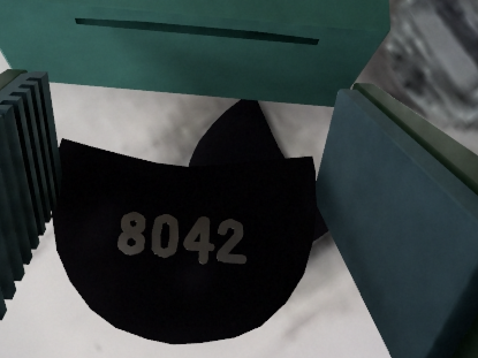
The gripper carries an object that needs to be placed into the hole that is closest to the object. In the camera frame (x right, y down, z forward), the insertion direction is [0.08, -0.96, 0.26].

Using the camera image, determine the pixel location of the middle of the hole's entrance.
x=197, y=30

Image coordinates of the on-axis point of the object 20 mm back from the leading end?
x=180, y=238

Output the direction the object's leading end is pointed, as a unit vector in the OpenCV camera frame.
[0.08, -0.96, 0.28]

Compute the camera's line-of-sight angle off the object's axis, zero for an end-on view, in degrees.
62.7

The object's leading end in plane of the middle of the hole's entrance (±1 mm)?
no

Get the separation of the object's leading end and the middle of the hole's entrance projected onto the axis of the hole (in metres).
0.0273

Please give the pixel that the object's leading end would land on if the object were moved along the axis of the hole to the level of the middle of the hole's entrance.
x=197, y=36

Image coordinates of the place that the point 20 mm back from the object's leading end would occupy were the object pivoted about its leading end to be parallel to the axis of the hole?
x=179, y=238

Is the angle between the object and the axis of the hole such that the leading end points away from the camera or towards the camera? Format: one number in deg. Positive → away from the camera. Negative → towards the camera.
1.1

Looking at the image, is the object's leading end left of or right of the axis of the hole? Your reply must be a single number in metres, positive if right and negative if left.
0.0003

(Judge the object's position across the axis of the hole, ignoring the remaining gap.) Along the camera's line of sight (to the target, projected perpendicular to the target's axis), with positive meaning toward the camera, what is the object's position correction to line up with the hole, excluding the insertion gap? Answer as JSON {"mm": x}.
{"mm": 1.9}

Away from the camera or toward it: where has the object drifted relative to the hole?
Away from it

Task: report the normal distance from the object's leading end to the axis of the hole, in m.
0.0020
